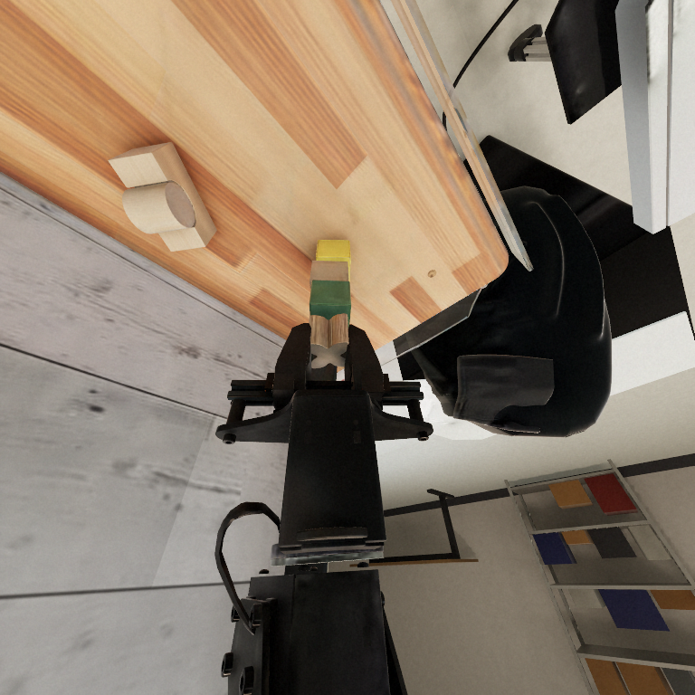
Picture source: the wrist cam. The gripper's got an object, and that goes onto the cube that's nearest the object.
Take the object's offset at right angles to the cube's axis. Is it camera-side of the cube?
Yes.
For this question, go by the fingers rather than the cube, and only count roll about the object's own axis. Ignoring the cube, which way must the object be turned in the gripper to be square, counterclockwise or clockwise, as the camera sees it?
It must be turned clockwise in the gripper.
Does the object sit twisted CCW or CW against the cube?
It sits twisted 6° CCW.
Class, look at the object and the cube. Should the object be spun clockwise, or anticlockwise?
clockwise
